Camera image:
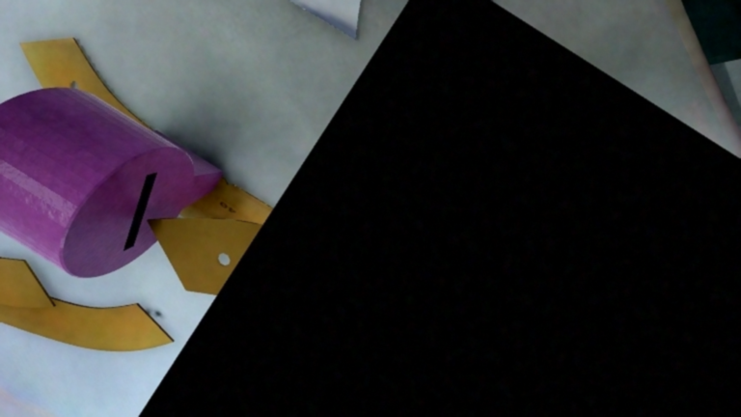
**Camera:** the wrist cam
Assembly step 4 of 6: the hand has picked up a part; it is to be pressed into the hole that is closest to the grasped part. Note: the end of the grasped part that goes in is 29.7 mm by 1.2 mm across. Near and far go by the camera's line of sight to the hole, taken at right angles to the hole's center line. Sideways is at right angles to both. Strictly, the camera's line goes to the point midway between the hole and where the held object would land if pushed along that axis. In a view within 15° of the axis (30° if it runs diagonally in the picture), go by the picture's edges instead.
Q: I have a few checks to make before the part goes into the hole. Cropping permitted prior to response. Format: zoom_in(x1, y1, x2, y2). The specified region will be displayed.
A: zoom_in(120, 100, 300, 280)
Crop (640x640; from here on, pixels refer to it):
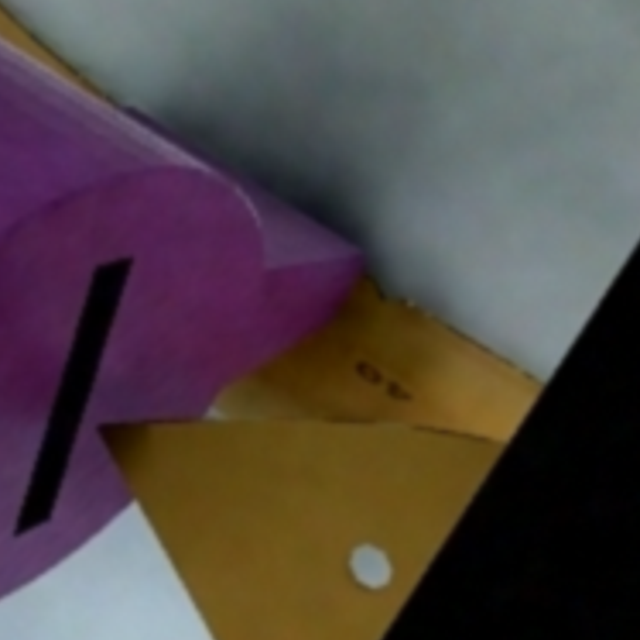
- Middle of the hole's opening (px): (71, 402)
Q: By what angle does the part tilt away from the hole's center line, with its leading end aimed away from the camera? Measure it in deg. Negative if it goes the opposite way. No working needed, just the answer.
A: -1
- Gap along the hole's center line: 2 mm
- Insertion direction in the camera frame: [-0.85, -0.53, 0.00]
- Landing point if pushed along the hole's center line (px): (85, 415)
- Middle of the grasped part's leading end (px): (100, 424)
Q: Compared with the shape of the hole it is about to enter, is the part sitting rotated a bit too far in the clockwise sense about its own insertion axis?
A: Yes
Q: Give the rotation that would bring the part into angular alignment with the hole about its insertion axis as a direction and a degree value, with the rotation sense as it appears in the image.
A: anticlockwise 8 deg
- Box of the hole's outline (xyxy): [12, 255, 134, 538]
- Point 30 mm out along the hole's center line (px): (334, 566)
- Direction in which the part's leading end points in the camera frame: [-0.84, -0.54, -0.01]
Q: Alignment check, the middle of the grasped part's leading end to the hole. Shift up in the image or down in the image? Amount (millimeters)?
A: 0 mm
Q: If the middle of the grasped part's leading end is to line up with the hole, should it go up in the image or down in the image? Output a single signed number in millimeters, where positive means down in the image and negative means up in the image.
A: 0
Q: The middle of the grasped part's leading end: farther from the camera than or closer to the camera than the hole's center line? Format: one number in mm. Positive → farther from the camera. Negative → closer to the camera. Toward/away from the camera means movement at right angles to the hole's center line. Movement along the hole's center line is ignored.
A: 4
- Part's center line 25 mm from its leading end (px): (311, 560)
